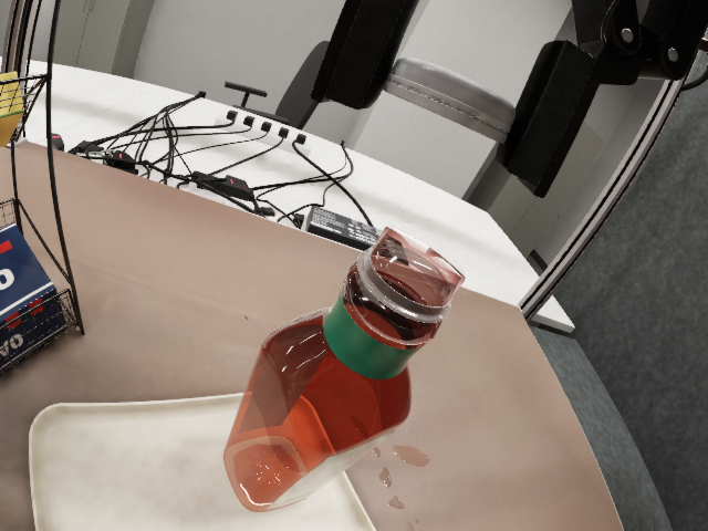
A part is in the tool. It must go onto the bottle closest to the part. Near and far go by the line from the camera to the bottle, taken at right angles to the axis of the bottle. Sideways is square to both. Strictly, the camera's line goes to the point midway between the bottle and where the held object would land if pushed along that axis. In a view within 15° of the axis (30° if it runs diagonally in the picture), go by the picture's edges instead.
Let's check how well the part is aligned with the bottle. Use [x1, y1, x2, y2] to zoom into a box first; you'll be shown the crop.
[180, 10, 540, 370]
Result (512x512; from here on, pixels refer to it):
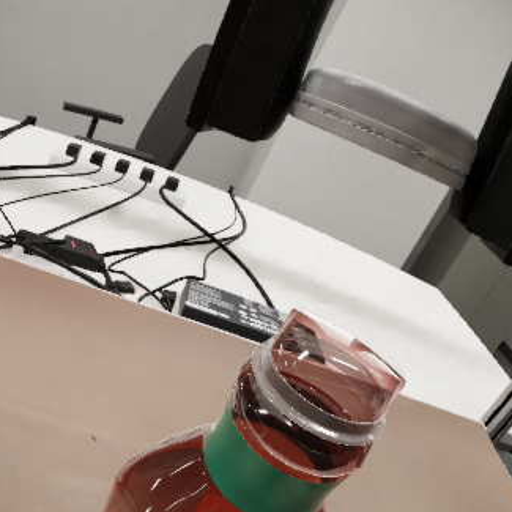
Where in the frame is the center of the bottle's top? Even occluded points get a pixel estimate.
(349, 345)
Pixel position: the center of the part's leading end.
(375, 149)
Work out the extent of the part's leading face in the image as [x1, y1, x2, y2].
[288, 113, 460, 191]
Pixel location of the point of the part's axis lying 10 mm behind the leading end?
(393, 108)
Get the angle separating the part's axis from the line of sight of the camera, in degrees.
88
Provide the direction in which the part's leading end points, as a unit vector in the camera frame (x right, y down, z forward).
[-0.33, 0.79, 0.52]
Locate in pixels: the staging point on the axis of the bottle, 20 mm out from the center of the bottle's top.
(390, 281)
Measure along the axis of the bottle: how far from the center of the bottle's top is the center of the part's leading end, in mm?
45.7 mm
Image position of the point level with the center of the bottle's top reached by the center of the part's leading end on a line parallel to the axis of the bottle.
(281, 317)
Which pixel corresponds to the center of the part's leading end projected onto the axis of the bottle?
(446, 191)
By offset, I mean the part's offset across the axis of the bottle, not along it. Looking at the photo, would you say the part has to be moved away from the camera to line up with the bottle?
Yes
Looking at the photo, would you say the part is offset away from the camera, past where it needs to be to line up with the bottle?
No
